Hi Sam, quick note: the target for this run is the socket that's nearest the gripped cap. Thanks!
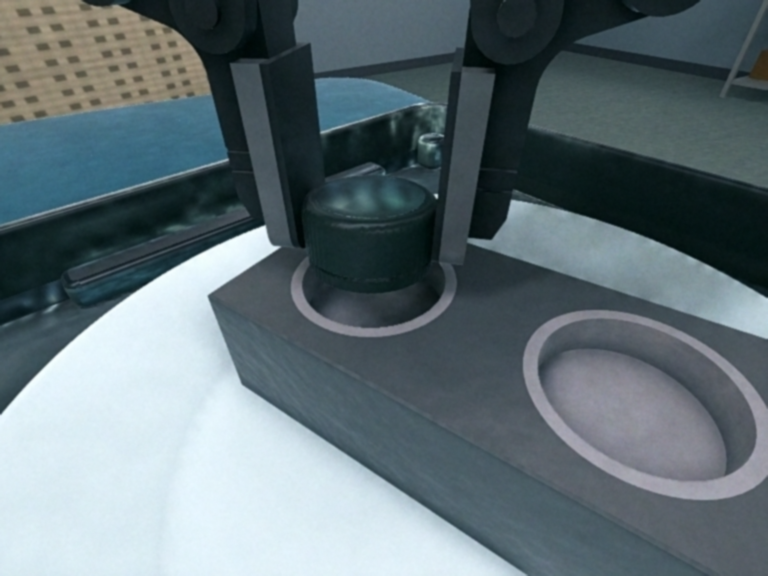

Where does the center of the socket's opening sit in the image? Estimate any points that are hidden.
[373, 277]
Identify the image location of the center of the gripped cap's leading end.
[371, 258]
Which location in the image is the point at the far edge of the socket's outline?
[371, 238]
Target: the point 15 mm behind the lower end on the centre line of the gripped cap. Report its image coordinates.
[370, 198]
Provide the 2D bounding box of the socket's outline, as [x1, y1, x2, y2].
[302, 238, 445, 327]
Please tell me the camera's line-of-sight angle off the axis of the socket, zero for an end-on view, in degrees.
52°
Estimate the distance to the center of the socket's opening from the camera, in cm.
9.9 cm
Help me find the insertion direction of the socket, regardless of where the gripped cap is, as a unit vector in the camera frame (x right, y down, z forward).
[0.02, 0.77, 0.64]
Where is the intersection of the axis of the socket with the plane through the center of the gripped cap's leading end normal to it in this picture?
[372, 259]
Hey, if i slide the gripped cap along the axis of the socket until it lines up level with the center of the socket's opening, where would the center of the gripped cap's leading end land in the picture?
[372, 277]
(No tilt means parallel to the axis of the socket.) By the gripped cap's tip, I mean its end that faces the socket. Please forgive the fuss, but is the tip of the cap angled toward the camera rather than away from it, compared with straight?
Yes
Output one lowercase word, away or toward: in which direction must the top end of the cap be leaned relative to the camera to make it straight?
toward
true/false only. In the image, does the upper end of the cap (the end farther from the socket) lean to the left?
false
